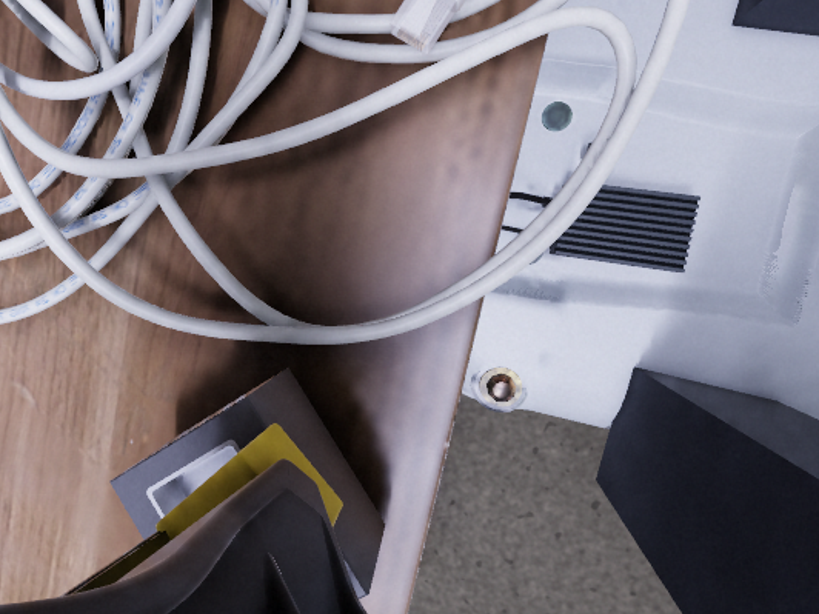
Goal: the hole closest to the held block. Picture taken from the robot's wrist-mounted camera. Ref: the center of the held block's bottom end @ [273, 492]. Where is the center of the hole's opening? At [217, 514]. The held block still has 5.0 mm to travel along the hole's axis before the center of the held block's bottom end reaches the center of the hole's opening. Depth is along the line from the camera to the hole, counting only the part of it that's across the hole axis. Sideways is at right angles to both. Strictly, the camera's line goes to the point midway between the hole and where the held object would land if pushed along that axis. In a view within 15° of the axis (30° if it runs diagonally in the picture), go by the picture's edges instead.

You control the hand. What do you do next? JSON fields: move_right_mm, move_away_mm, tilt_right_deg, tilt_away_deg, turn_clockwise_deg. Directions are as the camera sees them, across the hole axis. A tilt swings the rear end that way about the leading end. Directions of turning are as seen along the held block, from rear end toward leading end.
{"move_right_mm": -7.2, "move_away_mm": 17.4, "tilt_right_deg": 1, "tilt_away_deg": 1, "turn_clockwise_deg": 9}
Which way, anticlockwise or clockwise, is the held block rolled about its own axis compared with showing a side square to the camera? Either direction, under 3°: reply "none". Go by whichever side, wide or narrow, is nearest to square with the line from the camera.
clockwise
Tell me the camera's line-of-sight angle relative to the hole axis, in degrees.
34
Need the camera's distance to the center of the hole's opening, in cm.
15.7 cm
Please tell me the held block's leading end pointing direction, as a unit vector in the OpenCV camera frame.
[0.21, -0.04, 0.98]
